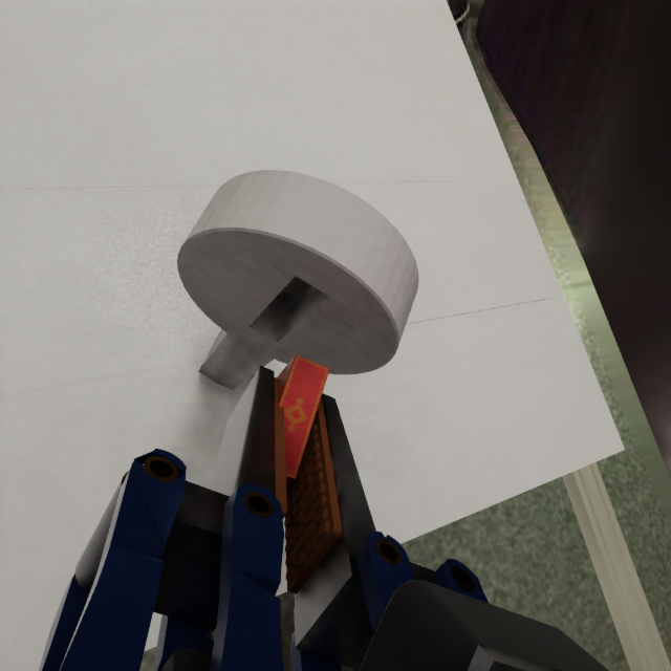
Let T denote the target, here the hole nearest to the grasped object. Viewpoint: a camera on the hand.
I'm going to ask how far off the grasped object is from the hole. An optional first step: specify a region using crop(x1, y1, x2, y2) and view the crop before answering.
crop(210, 250, 440, 480)
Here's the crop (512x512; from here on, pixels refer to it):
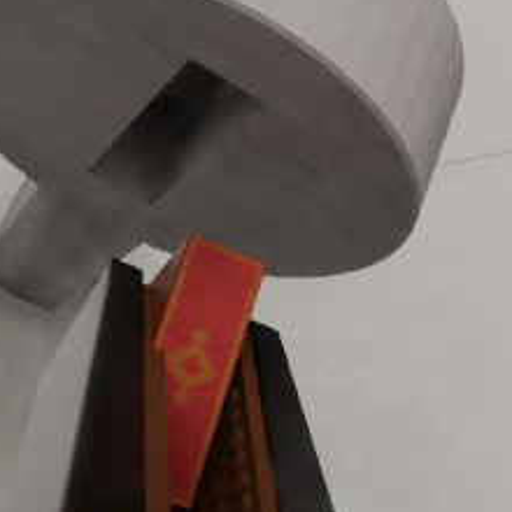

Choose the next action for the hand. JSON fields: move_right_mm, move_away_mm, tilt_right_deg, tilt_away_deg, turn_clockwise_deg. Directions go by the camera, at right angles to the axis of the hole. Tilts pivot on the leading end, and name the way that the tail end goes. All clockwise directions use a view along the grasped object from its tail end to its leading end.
{"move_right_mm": -11.3, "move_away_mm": -0.6, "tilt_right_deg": -5, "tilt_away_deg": -3, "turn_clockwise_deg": 7}

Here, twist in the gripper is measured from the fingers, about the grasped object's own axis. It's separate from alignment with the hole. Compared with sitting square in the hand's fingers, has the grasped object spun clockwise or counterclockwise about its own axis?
Counterclockwise
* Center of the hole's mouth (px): (167, 141)
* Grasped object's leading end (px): (185, 294)
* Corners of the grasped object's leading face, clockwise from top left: (190, 231), (268, 262), (181, 343), (118, 319)
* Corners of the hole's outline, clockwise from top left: (190, 58), (265, 103), (149, 207), (86, 171)
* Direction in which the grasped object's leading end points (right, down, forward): [0.27, -0.86, 0.43]
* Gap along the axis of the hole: 20.6 mm
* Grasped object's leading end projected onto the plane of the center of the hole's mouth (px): (237, 174)
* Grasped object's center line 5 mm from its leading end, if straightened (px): (171, 325)
